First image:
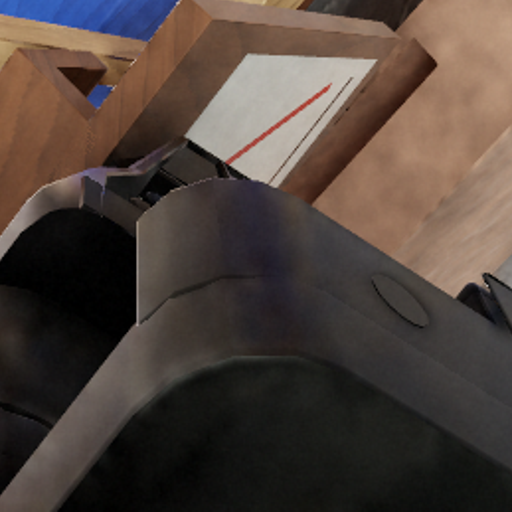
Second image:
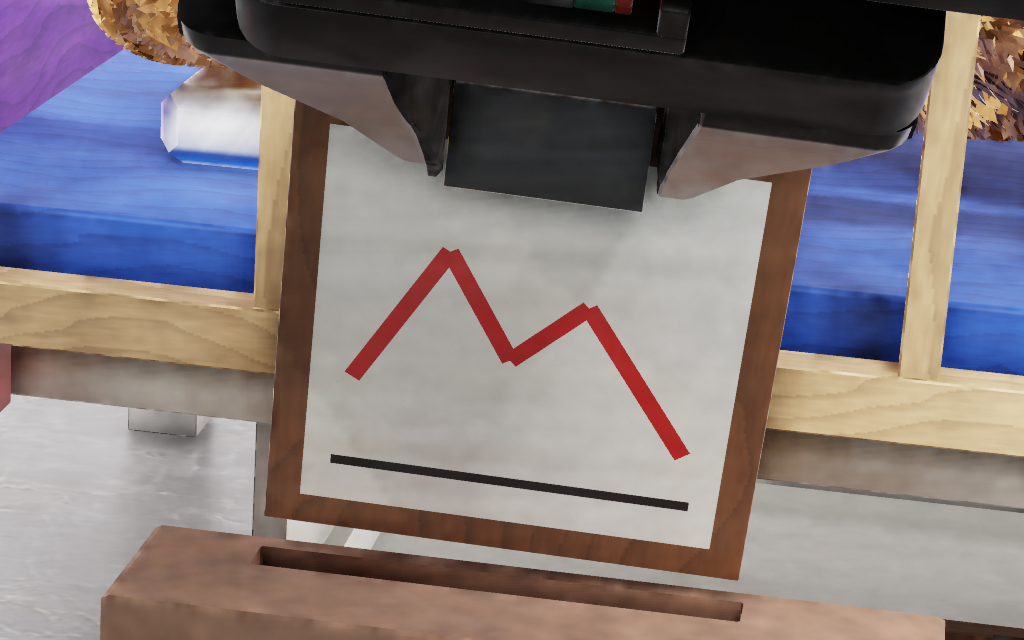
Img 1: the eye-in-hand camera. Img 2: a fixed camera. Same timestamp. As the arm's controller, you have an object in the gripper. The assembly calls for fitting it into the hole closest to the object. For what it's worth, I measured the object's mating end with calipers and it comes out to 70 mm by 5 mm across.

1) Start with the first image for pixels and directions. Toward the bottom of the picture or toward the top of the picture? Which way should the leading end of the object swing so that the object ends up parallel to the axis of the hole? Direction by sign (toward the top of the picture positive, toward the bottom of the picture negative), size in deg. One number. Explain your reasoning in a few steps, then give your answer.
Leading end at x=277, y=175
10 mm back along its center line: x=257, y=179
If it were straight, that would be at x=247, y=174
The difference has a component of 5.4 px toward the bottom of the picture
At about 5.74 px/mm, that's 5.4 / 5.74 = 0.9 mm
Its back end leans asin(0.9 / 10) = 5° that way, so its leading end points toward the top of the picture
Answer: -5
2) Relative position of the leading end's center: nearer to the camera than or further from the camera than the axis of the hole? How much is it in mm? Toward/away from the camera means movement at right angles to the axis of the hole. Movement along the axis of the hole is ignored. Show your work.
The first image: leading end at x=277, y=175, hole at x=302, y=188
The second image: leading end at x=502, y=540, hole at x=495, y=583
Let g be the gap along the axis, d the offset away from the first image's camera, and s the offset downward in the first image
s ≈ -2.1 mm
In the first image it looks 4.6 mm out along the axis: 0.53 g + 0.85 d + 0.01 s = 4.6
In the second image it looks 6.4 mm out along the axis: 0.92 g + 0.3 d - 0.24 s = 6.4
Solving: g = 5.8 mm, d = 1.8 mm
Answer: further, 1.8 mm
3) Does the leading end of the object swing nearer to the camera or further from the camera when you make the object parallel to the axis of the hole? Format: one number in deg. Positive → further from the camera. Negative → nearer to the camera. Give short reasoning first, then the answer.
If it were straight, the object would be seen about 33° from end-on
It's seen about 22° from end-on
Its back end leans 33 - 22 = 11° nearer to the camera, so its leading end points further from the camera
Answer: -11
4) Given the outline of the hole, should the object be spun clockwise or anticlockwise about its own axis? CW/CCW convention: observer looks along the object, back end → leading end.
clockwise
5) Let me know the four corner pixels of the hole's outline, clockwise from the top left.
x=413, y=36, x=439, y=64, x=196, y=331, x=177, y=301
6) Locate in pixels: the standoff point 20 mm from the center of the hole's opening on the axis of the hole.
x=242, y=186
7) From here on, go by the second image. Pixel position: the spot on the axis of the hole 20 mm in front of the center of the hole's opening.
x=504, y=455
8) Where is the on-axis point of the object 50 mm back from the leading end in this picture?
x=539, y=242
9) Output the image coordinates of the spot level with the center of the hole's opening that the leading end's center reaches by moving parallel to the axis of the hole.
x=499, y=576
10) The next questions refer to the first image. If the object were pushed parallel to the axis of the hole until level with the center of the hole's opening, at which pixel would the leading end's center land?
x=293, y=176
